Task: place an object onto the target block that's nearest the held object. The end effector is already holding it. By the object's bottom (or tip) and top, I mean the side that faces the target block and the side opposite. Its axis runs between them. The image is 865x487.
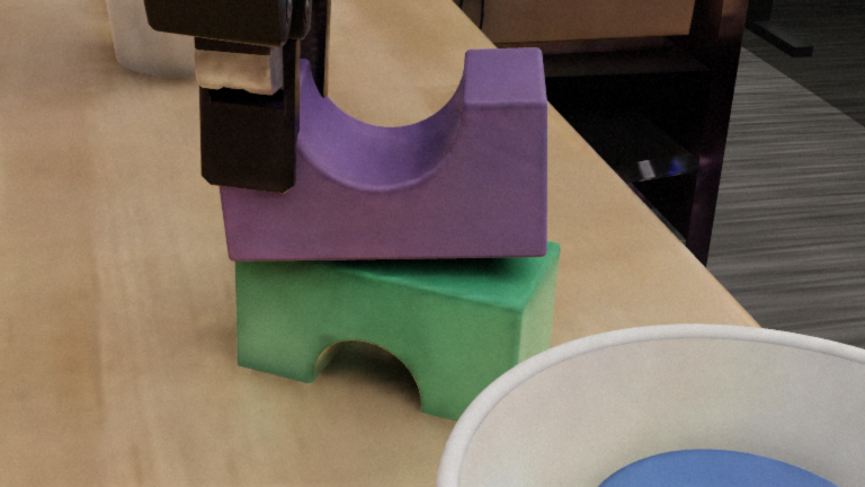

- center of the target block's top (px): (399, 242)
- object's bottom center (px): (392, 225)
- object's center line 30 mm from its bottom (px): (385, 111)
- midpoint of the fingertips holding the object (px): (268, 156)
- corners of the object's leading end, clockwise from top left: (255, 194), (541, 189), (547, 259), (227, 263)
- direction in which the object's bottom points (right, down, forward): [0.04, 0.88, 0.46]
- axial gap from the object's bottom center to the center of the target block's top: 4.9 mm
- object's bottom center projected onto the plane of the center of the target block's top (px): (391, 242)
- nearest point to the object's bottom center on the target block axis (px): (400, 224)
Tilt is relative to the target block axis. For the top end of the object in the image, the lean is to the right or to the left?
left
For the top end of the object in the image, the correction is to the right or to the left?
right
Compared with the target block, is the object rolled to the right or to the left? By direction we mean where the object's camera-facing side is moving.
right
